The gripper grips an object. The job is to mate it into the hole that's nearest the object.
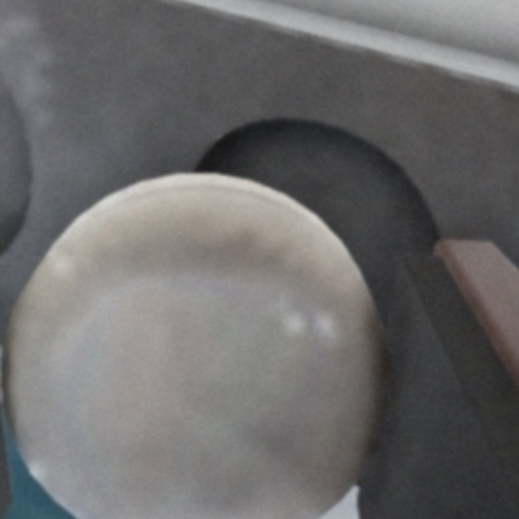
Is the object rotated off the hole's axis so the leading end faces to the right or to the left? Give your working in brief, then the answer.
Leading end at [199, 346]
10 mm back along its center line: [194, 392]
If it were straight, that would be at [153, 397]
The difference has a component of 39.4 px to the right
At about 11.5 px/mm, that's 39.4 / 11.5 = 3.4 mm
Its tail end leans asin(3.4 / 10) = 20° that way, so its leading end points to the left
Answer: left

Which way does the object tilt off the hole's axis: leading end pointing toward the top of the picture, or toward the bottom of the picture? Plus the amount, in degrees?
down, 5°

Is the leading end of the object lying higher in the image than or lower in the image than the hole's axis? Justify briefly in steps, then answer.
Leading end at [199, 346], hole at [289, 271]
Gap along the axis ≈ 29.1 mm
Pushed straight in, it lands at [288, 247]
Its miss has a component of 23.6 px toward the top of the picture
Scale that way ≈ 7.69 px/mm
Offset = 23.6 / 7.69 = 3.1 mm
Answer: higher

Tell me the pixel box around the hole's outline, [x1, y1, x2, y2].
[154, 119, 443, 402]

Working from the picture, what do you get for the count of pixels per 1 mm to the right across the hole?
7.9

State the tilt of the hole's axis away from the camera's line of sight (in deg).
26°

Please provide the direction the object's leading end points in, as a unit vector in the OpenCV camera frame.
[0.03, -0.40, 0.91]

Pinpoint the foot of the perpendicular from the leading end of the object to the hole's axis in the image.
[202, 376]

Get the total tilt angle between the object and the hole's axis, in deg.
21°
